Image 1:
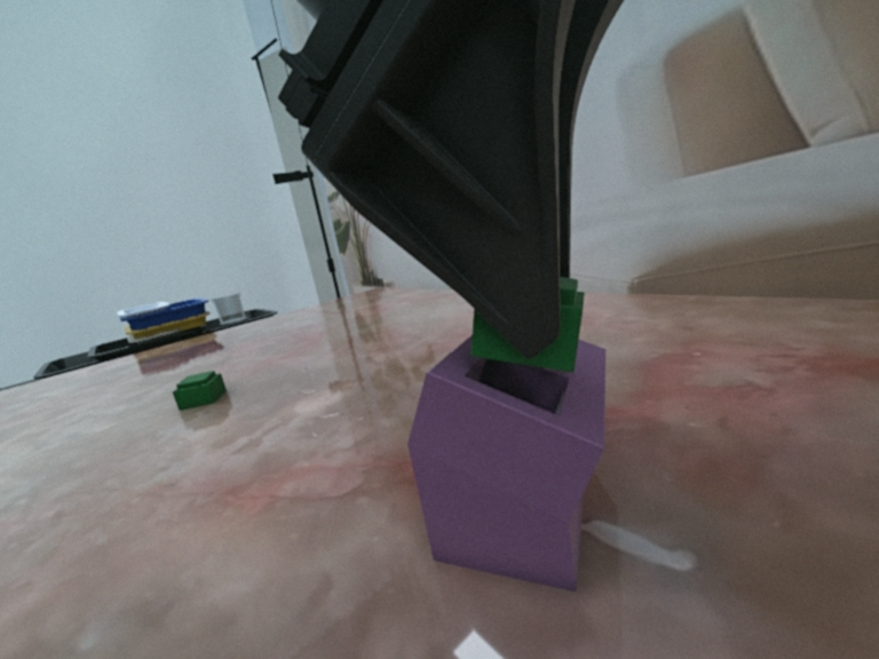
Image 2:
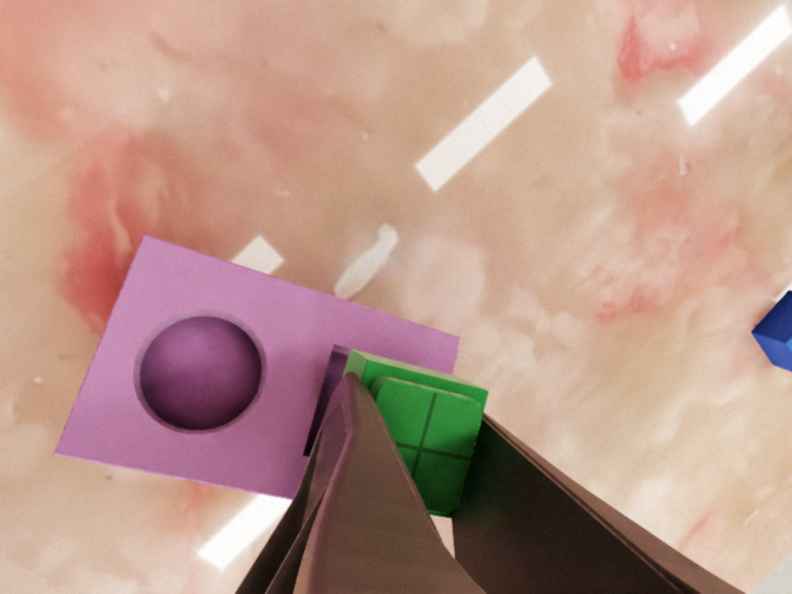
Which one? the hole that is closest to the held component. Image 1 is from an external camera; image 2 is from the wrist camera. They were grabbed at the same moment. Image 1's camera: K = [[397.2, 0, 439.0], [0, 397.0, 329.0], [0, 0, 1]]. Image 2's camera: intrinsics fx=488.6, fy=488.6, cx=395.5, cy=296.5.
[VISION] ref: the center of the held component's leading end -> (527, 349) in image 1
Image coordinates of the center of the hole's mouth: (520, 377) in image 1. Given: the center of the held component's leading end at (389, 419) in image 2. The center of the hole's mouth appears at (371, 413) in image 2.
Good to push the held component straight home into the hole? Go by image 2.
No. Tilt the held component's tail end 12.6° up in the image, pivoting on its leading end. Move the held component 1 mm up in the image and 2 mm toward the camera. Then guide it straight in.

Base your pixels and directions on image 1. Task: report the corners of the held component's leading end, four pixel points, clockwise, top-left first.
(492, 331), (577, 343), (573, 372), (470, 356)

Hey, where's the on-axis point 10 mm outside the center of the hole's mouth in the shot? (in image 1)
(529, 352)

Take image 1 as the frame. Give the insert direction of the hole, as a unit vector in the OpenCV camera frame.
[-0.24, 0.90, 0.35]

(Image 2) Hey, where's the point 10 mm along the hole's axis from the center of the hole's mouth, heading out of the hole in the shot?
(383, 415)

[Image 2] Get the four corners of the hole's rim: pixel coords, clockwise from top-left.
(333, 343), (432, 373), (409, 482), (301, 459)

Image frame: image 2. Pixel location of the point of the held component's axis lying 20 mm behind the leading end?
(414, 443)

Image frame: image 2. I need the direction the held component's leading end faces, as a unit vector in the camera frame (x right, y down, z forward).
[-0.29, -0.03, 0.96]

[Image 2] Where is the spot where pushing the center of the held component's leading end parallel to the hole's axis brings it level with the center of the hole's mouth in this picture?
(375, 417)

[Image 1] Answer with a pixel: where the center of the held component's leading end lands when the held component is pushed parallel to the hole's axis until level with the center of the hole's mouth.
(517, 378)

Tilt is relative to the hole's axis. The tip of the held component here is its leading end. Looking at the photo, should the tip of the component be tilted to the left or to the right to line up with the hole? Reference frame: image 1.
To the left.
